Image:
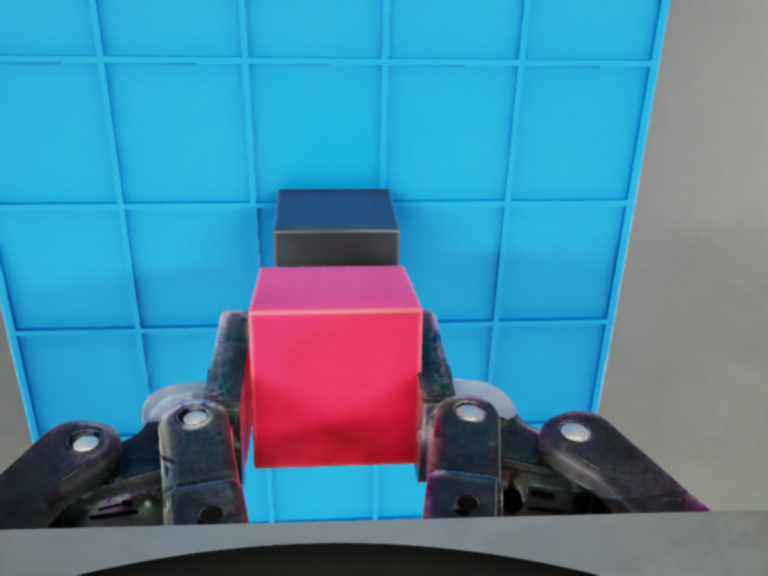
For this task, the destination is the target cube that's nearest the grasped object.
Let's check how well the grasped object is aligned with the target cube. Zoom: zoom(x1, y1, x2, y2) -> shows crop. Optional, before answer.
zoom(210, 120, 570, 480)
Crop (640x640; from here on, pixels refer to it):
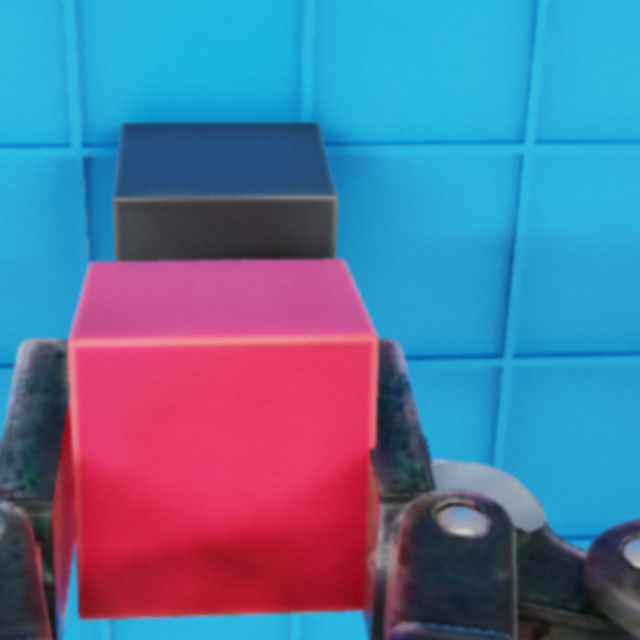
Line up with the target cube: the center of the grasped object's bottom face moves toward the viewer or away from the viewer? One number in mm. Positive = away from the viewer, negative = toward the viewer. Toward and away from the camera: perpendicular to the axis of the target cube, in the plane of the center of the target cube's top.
+2
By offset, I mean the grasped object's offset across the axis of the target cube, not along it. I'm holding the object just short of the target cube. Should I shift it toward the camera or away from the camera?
I should shift it away from the camera.
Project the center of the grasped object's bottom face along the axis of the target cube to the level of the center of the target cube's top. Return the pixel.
(215, 287)
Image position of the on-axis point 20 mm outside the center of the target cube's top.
(229, 358)
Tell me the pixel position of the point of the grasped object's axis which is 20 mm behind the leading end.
(222, 433)
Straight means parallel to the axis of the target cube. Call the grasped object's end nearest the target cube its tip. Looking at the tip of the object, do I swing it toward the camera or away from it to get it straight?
Toward
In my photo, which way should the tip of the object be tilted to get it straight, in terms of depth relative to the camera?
Toward the camera
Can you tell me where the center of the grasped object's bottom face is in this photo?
(218, 380)
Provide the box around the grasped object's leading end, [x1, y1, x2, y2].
[88, 258, 345, 498]
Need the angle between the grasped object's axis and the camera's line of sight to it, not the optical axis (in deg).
20
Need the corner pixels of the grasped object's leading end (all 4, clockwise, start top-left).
(88, 260), (345, 258), (340, 492), (97, 498)
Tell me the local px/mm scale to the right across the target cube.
6.3
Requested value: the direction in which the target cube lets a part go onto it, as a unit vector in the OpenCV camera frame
[-0.08, -0.45, 0.89]
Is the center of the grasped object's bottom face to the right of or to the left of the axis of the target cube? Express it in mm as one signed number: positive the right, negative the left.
-2
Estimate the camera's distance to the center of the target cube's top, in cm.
21.9 cm
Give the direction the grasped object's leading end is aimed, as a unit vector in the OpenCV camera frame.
[-0.09, -0.28, 0.96]
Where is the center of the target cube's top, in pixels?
(226, 297)
